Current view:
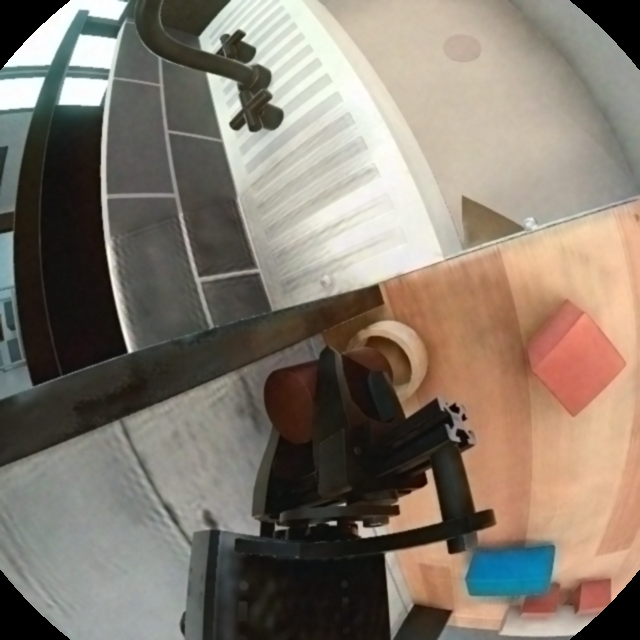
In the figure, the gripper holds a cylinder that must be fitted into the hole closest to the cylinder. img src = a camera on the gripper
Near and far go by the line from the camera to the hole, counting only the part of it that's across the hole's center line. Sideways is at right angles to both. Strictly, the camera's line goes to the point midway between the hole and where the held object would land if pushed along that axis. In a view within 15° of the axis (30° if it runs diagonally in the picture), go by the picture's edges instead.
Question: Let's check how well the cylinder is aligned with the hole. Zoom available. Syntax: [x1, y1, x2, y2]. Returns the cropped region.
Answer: [230, 270, 460, 500]
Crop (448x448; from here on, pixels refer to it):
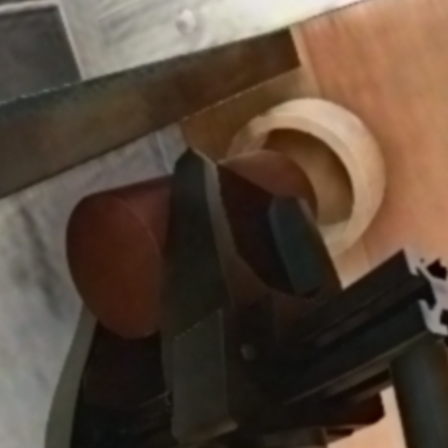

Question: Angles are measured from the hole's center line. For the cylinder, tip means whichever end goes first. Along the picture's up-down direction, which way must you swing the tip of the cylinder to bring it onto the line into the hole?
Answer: Upward

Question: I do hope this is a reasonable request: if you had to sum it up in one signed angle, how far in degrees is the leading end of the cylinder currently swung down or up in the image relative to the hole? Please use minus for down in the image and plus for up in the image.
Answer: -10°

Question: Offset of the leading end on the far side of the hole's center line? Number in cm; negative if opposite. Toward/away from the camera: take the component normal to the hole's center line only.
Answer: 0.3
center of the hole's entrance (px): (290, 192)
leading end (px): (269, 204)
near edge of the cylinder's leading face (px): (306, 172)
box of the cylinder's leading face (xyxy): [225, 149, 318, 257]
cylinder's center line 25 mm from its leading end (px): (204, 231)
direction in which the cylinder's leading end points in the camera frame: [0.67, -0.08, 0.73]
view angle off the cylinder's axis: 36°
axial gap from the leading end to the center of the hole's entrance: 0.6 cm
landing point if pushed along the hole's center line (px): (280, 195)
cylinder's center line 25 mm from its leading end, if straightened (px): (215, 250)
